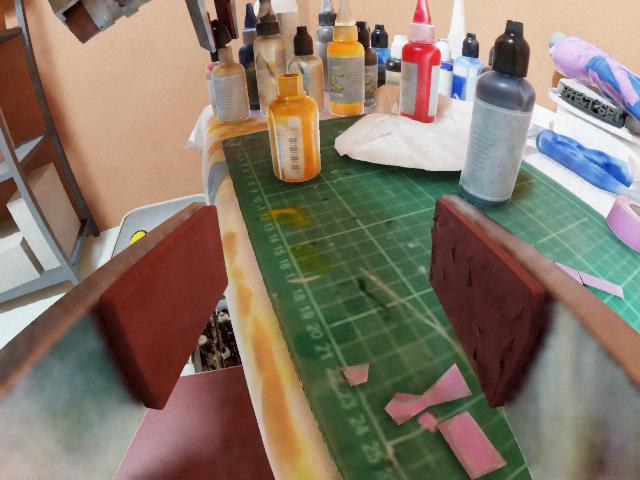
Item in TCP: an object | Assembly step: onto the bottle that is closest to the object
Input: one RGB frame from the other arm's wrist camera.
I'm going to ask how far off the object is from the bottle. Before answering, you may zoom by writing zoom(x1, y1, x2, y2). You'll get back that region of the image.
zoom(170, 0, 270, 100)
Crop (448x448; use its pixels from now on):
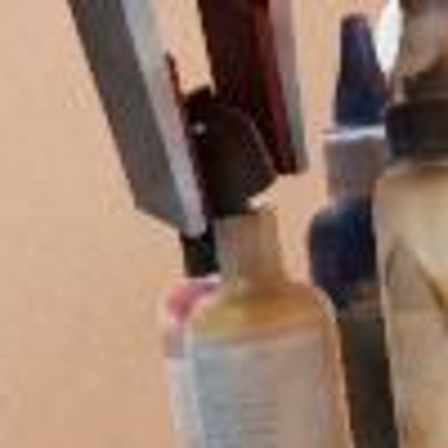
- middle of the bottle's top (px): (243, 212)
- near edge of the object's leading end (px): (240, 204)
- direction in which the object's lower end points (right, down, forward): [0.29, 0.61, 0.74]
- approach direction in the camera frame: [0.04, 0.77, 0.64]
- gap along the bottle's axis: 4 mm
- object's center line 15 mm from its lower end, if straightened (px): (229, 132)
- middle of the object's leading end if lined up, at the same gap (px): (241, 197)
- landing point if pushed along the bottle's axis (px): (240, 213)

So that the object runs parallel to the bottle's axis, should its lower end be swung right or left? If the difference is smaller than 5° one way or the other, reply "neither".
left

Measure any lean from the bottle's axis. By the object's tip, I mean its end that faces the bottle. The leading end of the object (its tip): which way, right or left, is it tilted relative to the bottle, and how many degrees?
Right, 17°

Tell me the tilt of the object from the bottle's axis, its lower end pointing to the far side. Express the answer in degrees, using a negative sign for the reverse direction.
6

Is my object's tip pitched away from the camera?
Yes.
